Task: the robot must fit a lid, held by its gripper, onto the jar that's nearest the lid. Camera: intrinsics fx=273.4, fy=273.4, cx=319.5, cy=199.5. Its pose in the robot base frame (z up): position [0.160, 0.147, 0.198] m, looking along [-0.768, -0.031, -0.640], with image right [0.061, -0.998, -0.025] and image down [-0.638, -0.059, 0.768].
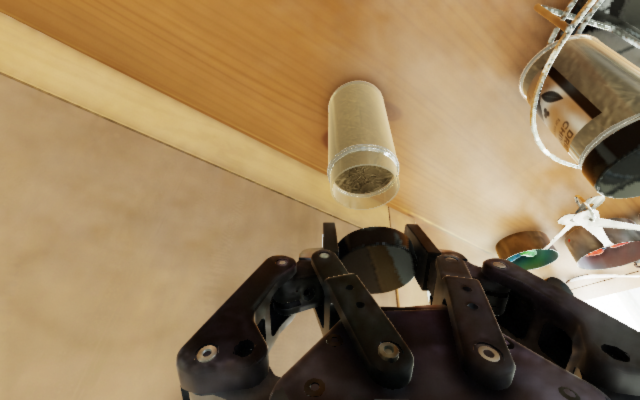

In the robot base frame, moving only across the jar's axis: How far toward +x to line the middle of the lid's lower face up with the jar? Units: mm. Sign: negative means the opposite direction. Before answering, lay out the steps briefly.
Move to the right ≈ -0.7 mm, along [0.26, -0.97, 0.00]
Move away from the viewer ≈ -22.6 mm, along [-0.97, -0.26, 0.00]
x: -0.7 × 0.26 + -22.6 × -0.97 = 21.7 mm
So: 21.7
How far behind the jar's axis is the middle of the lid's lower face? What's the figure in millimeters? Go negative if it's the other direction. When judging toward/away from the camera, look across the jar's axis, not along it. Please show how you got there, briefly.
Leading end at [372, 253], jar at [364, 189]
Gap along the axis ≈ 30.2 mm
Pushed straight on, it lands at [368, 212]
Its miss has a component of 23.2 px away from the viewer
Scale that way ≈ 1.03 px/mm
Offset = 23.2 / 1.03 = 22.5 mm
So: 22.5
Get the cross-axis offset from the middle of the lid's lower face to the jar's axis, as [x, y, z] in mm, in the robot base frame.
[21.7, 6.5, 0.0]
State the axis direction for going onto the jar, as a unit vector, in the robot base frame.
[0.00, 0.00, -1.00]
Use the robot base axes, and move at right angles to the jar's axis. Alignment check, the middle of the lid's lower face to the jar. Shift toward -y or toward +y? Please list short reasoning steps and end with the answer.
Move to the right ≈ -0.7 mm, along [0.26, -0.97, 0.00]
Move away from the viewer ≈ -22.6 mm, along [-0.97, -0.26, 0.00]
y: -0.7 × -0.97 + -22.6 × -0.26 = 6.6 mm
So: +y
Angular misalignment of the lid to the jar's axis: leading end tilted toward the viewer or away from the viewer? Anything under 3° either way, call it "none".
Away
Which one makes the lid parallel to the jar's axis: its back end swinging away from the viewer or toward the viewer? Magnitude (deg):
Away, 10°
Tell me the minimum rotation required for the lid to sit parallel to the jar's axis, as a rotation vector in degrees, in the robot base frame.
[0, -11, 0]
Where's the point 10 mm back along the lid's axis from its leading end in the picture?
[375, 268]
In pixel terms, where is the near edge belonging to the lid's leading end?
[369, 226]
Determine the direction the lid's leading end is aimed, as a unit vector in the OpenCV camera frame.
[0.01, -0.64, 0.77]
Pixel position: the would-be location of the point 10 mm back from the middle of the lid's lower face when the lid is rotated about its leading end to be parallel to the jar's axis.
[374, 269]
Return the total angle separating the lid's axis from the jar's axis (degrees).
11°
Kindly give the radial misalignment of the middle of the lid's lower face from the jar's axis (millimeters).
22.6 mm
